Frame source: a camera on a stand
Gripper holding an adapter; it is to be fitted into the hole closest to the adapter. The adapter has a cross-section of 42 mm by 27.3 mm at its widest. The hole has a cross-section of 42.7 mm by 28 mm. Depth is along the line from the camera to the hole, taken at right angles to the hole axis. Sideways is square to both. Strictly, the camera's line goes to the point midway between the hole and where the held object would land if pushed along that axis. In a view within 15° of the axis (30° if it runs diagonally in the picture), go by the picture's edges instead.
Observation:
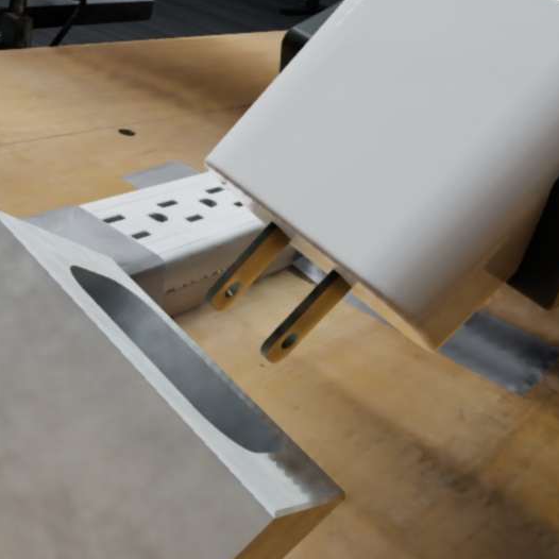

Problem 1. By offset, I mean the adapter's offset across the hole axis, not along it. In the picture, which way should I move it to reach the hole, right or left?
left
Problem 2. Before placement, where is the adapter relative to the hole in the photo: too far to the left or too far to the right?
It's too far to the right.
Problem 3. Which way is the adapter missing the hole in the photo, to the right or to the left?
It's missing it to the right.
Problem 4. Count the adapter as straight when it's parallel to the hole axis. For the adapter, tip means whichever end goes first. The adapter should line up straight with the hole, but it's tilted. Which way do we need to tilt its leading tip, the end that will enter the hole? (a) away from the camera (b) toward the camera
a
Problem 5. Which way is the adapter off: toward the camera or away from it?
Toward the camera, 3.2 mm.
